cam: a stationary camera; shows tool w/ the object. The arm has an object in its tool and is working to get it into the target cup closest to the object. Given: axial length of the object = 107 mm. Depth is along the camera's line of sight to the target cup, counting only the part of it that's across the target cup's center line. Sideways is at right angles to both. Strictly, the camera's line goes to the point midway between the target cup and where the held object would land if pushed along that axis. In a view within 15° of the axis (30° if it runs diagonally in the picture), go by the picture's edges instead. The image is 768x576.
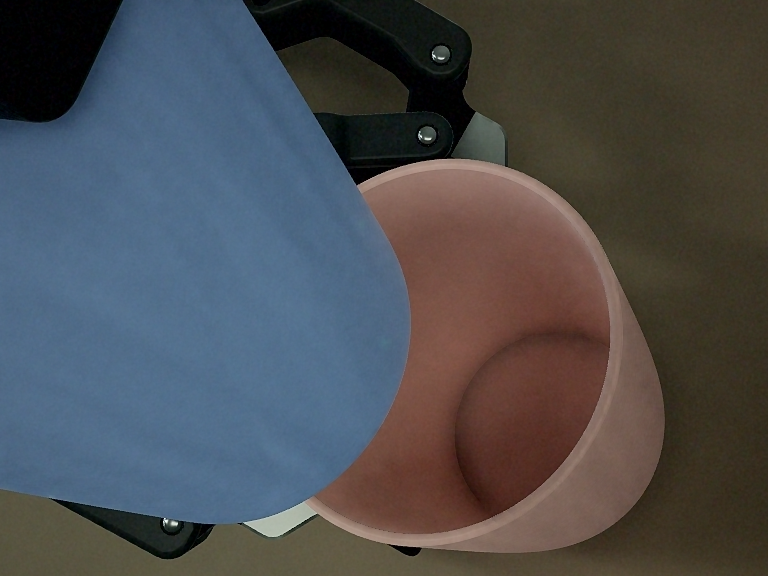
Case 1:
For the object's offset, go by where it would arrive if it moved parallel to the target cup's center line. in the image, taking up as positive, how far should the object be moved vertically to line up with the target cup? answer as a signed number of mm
+16.9 mm
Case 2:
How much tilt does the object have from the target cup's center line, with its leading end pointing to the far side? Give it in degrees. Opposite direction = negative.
-7.4
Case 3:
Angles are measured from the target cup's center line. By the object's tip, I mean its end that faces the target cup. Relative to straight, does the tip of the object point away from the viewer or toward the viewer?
toward
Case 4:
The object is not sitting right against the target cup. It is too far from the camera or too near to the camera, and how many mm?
Too far from the camera, by 1.4 mm.
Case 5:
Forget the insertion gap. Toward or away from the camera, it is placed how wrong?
Too far away from the camera
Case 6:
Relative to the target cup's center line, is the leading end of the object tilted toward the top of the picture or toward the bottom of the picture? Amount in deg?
5.1° down
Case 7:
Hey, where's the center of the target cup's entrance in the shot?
(423, 343)
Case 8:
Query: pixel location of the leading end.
(264, 359)
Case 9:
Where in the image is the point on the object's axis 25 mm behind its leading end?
(174, 297)
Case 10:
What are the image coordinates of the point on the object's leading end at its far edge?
(162, 299)
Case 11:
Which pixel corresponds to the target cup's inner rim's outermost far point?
(285, 267)
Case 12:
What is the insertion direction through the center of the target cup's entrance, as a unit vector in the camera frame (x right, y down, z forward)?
[0.40, 0.29, 0.87]
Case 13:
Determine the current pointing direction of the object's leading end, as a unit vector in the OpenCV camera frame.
[0.45, 0.42, 0.79]
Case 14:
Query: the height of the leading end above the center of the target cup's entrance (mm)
45.5
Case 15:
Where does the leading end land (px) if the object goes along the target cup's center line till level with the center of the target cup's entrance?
(375, 414)
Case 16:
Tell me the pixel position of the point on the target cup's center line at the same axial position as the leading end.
(322, 274)
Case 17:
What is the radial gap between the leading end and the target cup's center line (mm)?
17.0
